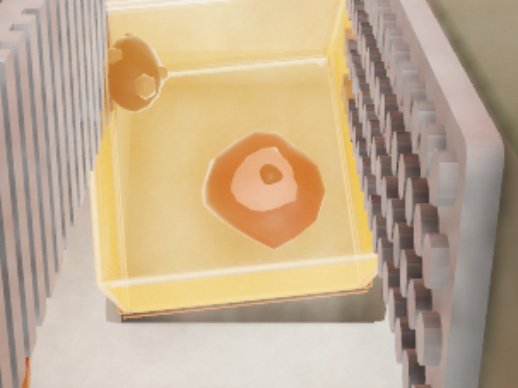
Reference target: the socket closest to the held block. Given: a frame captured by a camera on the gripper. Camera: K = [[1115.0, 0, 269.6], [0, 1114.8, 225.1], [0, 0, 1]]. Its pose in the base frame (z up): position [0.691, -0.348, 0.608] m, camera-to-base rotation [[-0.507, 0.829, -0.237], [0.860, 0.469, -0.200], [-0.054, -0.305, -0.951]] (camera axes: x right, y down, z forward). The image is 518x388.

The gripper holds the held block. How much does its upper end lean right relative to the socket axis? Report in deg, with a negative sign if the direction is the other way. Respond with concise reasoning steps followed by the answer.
Lower end at [231, 180]
10 mm back along its center line: [230, 146]
If it were straight, that would be at [223, 148]
The difference has a component of 7.3 px right
At about 9.38 px/mm, that's 7.3 / 9.38 = 0.8 mm
Its upper end leans asin(0.8 / 10) = 5° that way, so its lower end points left
Answer: 5

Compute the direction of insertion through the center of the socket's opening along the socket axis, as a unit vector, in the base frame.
[0.00, 0.00, -1.00]

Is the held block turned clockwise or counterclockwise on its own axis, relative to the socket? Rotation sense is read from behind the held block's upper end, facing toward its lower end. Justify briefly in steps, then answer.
Across its lower end, its midline runs from [109, 192] to [353, 168]
Matched to the socket, that would run from [109, 178] to [354, 182]
So it's rolled about 7° counterclockwise
Answer: Counterclockwise

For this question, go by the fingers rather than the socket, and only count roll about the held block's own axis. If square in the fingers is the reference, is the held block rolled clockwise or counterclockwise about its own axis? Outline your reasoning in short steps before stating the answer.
Across its lower end, its midline runs from [109, 192] to [353, 168]
Square in the fingers, that would run from [109, 179] to [354, 181]
So it's rolled about 7° counterclockwise
Answer: Counterclockwise

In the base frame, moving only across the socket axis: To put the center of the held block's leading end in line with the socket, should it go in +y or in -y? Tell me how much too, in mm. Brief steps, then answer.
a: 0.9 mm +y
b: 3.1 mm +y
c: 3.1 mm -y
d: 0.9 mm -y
Move right ≈ 1.7 mm, along [-0.69, 0.73, 0.00]
Move away from the camera ≈ 0.5 mm, along [-0.73, -0.69, 0.00]
y: 1.7 × 0.73 + 0.5 × -0.69 = 0.9 mm
Answer: a

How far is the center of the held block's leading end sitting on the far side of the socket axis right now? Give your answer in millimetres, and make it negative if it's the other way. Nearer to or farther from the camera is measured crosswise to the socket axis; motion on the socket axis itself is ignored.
-0.5

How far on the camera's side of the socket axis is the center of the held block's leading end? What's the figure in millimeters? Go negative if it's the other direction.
0.5

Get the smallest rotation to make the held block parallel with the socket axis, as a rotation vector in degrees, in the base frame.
[3, 3, 0]

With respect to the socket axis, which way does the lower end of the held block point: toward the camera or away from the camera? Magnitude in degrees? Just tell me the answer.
0°

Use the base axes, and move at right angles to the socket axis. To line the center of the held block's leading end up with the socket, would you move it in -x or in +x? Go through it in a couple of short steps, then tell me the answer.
Move right ≈ 1.7 mm, along [-0.69, 0.73, 0.00]
Move away from the camera ≈ 0.5 mm, along [-0.73, -0.69, 0.00]
x: 1.7 × -0.69 + 0.5 × -0.73 = -1.5 mm
Answer: -x

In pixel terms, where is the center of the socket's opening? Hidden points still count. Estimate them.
[246, 180]

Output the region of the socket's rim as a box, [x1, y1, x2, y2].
[104, 47, 386, 323]

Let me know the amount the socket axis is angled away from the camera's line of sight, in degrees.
21°

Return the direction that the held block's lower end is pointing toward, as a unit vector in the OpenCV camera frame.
[-0.02, 0.33, 0.94]

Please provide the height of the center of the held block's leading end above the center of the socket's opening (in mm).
2.6 mm

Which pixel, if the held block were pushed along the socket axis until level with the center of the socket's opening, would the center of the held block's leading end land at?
[233, 187]
